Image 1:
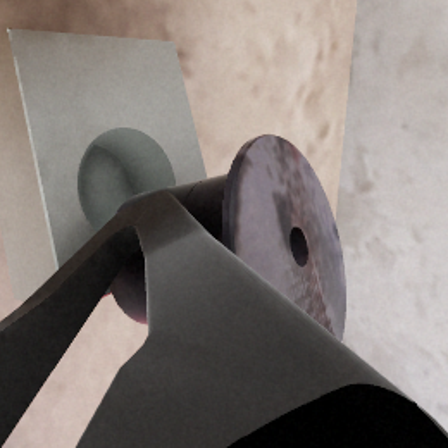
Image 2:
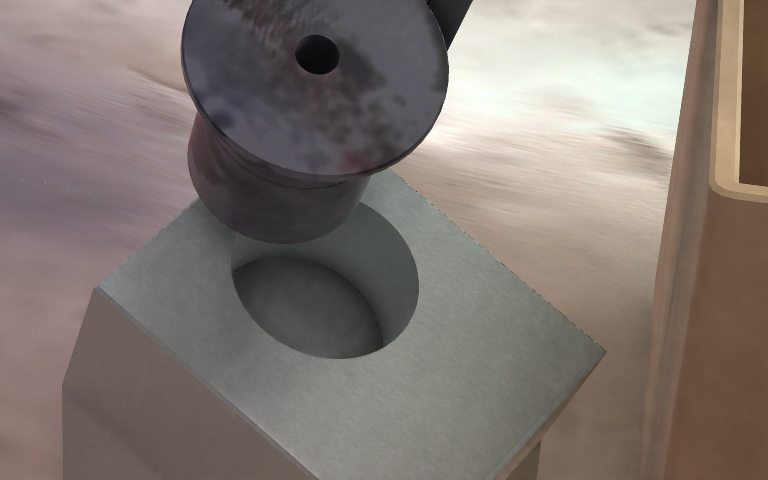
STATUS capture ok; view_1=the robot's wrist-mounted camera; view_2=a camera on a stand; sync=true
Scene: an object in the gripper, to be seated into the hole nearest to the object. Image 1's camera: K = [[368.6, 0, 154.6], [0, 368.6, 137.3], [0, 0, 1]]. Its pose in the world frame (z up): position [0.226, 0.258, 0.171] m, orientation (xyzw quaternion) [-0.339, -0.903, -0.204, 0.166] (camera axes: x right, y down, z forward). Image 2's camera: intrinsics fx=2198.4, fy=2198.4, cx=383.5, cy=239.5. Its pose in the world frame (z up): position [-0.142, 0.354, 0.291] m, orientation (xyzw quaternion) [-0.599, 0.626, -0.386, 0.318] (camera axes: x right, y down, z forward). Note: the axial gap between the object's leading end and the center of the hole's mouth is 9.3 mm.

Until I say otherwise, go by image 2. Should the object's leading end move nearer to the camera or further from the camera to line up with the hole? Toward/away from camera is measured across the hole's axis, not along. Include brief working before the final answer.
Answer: Image 2: leading end at (276, 164), hole at (325, 272)
Image 1: leading end at (150, 255), hole at (131, 185)
Let g be the gap along the axis, d the offset away from image 2's camera, and s the offset to the right in image 2
s ≈ -17.4 mm
In image 2 it looks 14.5 mm out along the axis: 0.55 g + 0.83 d + 0.03 s = 14.5
In image 1 it looks 1.3 mm out along the axis: 0.58 g - 0.76 d - 0.28 s = 1.3
Solving: g = 9.4 mm, d = 11.9 mm
Final answer: nearer

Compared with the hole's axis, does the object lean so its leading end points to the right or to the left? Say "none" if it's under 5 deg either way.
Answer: none

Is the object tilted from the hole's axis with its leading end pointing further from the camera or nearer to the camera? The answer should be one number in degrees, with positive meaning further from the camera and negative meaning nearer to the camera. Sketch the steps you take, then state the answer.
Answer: Leading end at (276, 164)
30 mm back along its center line: (303, 91)
If it were straight, that would be at (314, 76)
The difference has a component of 16.8 px nearer to the camera
At about 4.35 px/mm, that's 16.8 / 4.35 = 3.9 mm
Its rear end leans asin(3.9 / 30) = 7° that way, so its leading end points further from the camera
Final answer: 7
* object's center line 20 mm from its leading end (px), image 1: (207, 251)
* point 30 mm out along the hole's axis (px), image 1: (198, 170)
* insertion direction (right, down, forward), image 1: [-0.62, 0.22, 0.75]
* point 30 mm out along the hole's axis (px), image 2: (366, 191)
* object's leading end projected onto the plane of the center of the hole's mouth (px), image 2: (266, 189)
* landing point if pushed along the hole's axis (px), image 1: (131, 254)
